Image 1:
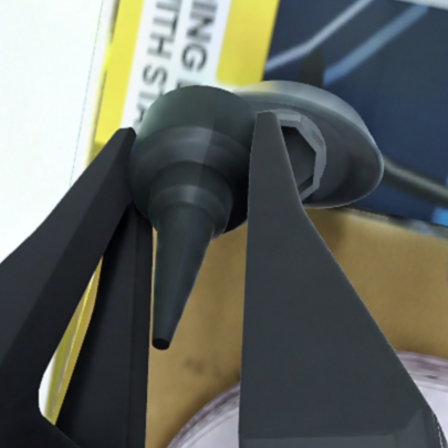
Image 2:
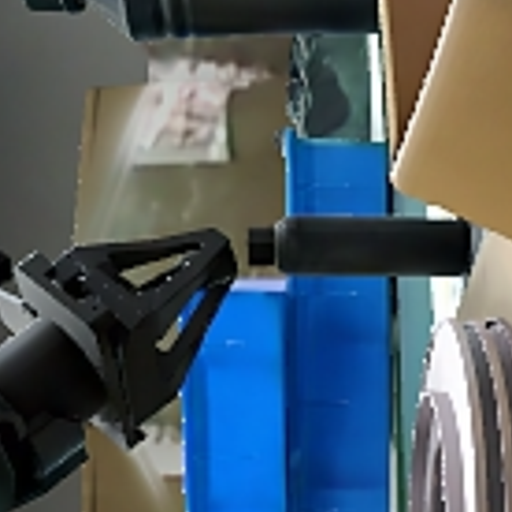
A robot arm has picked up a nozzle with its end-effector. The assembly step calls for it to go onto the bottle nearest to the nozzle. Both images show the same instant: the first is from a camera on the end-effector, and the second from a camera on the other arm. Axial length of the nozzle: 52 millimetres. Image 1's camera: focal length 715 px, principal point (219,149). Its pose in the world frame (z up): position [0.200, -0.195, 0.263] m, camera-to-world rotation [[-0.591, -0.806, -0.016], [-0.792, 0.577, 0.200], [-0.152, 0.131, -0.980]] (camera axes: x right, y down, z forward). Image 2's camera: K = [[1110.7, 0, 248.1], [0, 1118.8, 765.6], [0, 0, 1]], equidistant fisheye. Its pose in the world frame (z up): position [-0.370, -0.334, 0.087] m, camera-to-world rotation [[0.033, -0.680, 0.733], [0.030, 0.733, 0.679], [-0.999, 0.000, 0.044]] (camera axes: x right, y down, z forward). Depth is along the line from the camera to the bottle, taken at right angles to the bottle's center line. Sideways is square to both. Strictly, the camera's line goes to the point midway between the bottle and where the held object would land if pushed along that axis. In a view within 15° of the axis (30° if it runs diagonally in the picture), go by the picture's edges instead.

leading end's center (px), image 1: (203,140)
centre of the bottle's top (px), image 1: (275,164)
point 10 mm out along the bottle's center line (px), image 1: (271,171)
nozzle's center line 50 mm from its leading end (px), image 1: (163,333)
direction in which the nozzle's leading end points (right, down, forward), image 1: [0.10, -0.57, 0.82]
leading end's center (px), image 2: (227,253)
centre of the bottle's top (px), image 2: (248,246)
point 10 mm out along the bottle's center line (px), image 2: (228,247)
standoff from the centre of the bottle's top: 11 mm
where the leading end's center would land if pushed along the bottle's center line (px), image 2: (249,253)
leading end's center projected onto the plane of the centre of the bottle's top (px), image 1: (212,134)
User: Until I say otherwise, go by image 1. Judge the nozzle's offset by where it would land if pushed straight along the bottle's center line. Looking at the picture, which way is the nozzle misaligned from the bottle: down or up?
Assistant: Up
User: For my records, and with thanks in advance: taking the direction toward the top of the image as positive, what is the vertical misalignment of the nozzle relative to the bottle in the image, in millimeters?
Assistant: +6 mm
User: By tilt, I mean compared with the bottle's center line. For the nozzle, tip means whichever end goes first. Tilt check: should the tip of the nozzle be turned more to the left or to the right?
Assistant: right
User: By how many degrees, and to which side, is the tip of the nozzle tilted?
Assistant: 2° to the left
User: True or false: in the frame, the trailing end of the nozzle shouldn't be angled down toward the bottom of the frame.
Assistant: True
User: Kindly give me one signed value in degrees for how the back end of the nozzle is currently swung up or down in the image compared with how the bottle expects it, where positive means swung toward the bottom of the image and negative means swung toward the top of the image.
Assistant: +27°
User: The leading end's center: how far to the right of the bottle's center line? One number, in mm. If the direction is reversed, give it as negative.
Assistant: -14
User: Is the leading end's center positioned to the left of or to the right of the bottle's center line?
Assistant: left
